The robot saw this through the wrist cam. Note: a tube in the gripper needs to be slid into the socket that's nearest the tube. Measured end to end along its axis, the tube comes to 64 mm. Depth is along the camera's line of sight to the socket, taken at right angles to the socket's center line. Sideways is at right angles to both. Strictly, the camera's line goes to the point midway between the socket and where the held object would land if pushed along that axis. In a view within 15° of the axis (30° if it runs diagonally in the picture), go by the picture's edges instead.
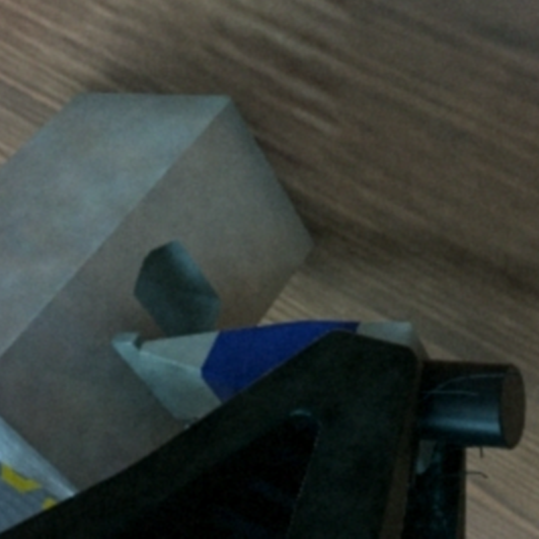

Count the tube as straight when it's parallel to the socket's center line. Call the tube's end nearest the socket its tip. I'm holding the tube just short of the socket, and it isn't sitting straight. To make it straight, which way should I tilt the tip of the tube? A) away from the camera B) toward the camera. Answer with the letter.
A
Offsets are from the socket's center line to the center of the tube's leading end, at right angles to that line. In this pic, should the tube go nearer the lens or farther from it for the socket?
Farther
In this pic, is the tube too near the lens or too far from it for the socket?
Too near
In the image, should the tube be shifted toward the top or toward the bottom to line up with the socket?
Toward the top
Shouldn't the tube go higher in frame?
Yes
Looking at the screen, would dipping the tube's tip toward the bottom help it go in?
No
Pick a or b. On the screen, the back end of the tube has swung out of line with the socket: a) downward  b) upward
b
